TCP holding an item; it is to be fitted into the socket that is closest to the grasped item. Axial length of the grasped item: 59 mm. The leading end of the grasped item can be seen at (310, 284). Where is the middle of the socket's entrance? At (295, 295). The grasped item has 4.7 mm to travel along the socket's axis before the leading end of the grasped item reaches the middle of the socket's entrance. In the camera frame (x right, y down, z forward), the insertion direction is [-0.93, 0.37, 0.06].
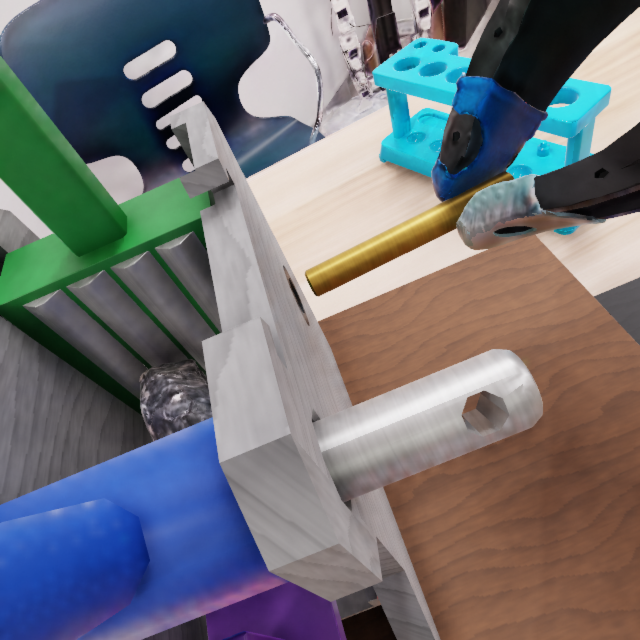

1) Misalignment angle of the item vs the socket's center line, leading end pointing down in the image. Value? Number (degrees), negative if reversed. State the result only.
4.3

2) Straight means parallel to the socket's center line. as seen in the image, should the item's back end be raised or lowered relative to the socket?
it should be lowered.

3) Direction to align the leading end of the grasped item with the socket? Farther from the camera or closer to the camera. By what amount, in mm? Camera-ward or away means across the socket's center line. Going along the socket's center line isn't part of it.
Hard to tell from this view: probably between 10 mm closer and 4 mm farther. I'd look again from closer, or from another side.

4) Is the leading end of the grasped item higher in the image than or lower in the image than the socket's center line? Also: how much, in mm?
higher, 1 mm

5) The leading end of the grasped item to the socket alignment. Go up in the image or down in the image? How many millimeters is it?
down, 1 mm
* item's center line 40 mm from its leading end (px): (444, 218)
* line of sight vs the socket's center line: 85.2°
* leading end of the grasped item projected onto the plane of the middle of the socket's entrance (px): (294, 291)
